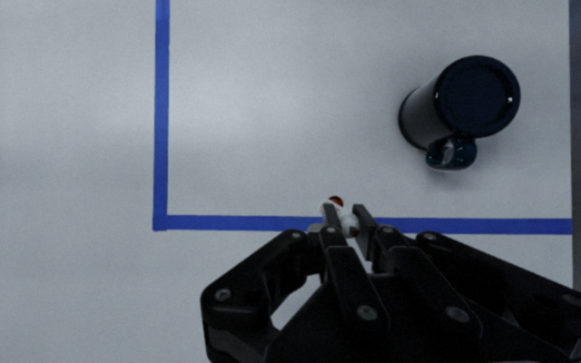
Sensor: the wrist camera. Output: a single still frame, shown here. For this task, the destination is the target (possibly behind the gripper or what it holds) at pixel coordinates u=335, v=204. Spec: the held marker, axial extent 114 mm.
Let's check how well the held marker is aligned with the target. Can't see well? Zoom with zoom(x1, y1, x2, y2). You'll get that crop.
zoom(290, 150, 390, 250)
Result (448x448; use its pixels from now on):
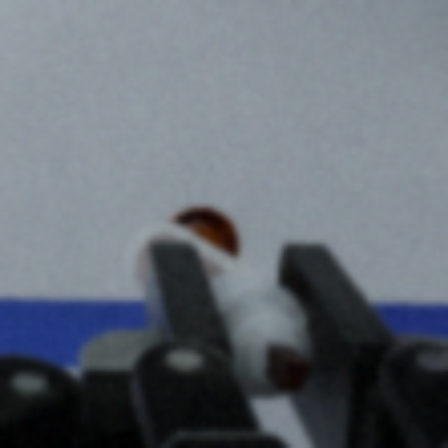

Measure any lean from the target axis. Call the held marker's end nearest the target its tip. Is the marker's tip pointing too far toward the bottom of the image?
No

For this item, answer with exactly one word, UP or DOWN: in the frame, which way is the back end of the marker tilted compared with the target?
DOWN

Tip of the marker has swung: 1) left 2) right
1

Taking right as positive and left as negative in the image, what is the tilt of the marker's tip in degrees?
-3°

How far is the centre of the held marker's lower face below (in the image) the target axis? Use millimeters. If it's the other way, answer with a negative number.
2.4

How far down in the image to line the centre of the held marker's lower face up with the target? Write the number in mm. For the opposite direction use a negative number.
-2.4
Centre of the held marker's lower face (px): [164, 260]
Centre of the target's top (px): [204, 247]
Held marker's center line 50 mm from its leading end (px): [203, 295]
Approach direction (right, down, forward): [0.06, 0.01, 1.00]
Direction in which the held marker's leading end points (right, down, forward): [0.01, -0.02, 1.00]
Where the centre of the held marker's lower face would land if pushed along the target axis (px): [162, 258]
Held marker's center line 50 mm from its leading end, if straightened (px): [190, 287]
